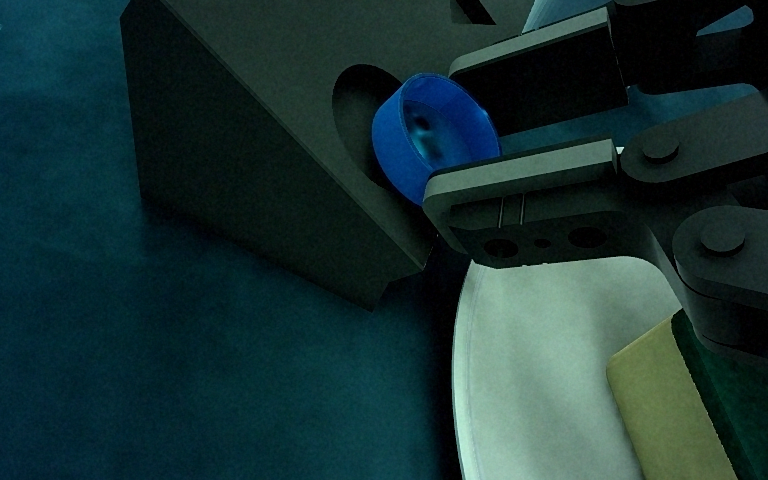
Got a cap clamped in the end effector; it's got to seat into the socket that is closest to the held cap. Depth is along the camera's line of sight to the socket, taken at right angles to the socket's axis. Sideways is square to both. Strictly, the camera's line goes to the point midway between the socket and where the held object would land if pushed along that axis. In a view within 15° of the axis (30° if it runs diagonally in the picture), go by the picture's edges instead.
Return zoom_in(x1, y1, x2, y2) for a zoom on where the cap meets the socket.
zoom_in(230, 0, 550, 320)
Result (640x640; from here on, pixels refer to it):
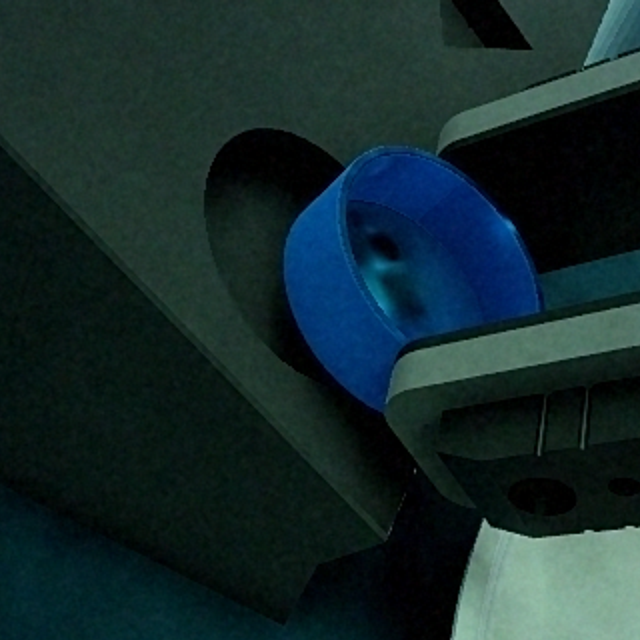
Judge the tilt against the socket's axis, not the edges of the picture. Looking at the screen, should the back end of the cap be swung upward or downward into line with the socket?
downward
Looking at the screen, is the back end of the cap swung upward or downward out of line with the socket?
upward
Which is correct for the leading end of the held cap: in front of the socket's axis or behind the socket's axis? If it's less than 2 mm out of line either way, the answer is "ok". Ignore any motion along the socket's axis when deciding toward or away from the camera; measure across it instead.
Behind
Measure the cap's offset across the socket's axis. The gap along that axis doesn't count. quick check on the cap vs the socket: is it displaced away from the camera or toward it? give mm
away from the camera, 2.8 mm
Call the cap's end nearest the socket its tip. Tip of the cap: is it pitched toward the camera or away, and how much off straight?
Away, 4°
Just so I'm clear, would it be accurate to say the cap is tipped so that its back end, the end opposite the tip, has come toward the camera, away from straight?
Yes
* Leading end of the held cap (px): (388, 308)
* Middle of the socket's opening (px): (315, 257)
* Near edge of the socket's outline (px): (232, 300)
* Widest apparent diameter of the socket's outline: 284 px
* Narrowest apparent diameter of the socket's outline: 171 px
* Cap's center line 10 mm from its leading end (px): (443, 264)
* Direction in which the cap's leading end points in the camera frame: [-0.56, 0.36, 0.75]
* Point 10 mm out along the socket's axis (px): (376, 219)
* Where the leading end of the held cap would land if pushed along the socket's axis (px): (366, 320)
